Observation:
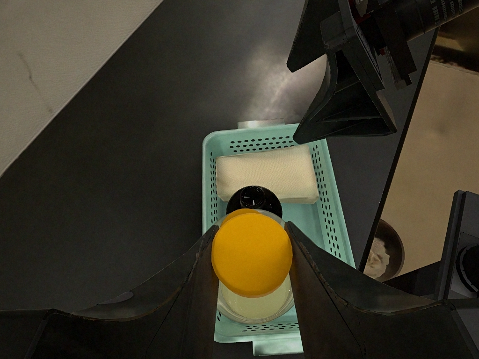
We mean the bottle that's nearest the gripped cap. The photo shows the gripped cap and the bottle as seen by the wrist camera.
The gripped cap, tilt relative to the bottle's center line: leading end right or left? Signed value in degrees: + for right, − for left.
0
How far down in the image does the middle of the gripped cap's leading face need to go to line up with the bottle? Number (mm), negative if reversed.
-17.1
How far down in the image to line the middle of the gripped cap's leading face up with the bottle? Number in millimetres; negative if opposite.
-17.1
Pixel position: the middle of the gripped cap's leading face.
(252, 258)
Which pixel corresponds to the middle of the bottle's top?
(245, 232)
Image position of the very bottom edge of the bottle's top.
(245, 258)
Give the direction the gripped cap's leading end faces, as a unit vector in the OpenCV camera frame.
[0.07, 0.44, 0.90]
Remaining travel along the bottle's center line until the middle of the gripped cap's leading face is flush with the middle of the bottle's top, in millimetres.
17.8 mm
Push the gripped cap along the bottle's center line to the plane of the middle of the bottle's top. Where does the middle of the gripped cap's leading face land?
(253, 265)
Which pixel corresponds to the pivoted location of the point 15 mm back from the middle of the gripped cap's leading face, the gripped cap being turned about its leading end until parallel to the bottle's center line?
(251, 250)
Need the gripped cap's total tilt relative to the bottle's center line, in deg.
1°
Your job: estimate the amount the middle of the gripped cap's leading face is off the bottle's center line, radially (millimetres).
17.6 mm
